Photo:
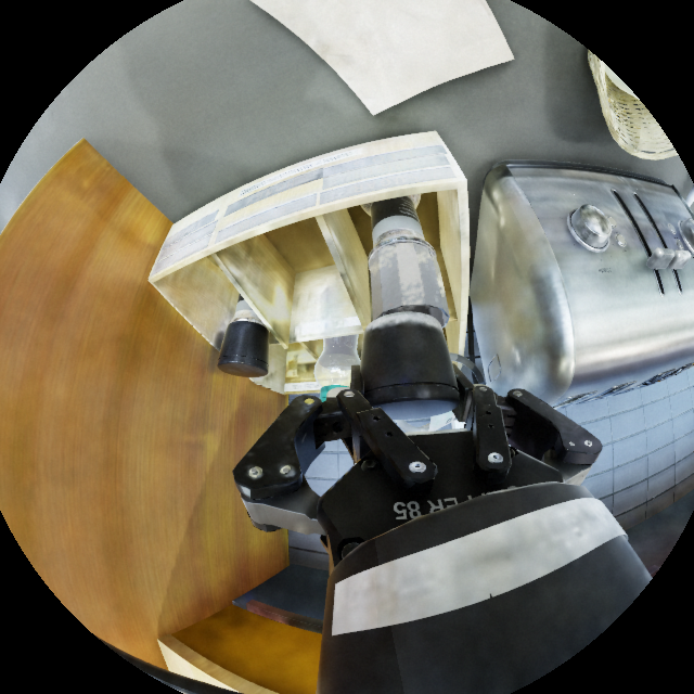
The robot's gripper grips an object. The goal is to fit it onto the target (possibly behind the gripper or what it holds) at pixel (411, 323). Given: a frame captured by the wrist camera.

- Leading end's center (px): [402, 331]
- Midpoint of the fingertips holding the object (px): [402, 376]
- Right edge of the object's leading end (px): [441, 328]
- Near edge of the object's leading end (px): [399, 311]
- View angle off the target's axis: 64.4°
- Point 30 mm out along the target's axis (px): [416, 369]
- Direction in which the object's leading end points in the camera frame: [0.02, -0.91, 0.42]
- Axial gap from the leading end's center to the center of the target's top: 3.5 mm
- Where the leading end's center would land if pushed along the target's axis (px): [402, 326]
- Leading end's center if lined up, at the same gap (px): [412, 328]
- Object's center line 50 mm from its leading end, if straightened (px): [408, 410]
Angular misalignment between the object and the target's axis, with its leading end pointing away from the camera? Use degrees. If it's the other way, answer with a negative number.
3.5
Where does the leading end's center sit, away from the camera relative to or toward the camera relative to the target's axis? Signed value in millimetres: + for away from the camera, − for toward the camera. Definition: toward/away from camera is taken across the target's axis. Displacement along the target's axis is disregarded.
3.3
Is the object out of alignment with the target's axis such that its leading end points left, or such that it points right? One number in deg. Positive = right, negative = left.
0.4
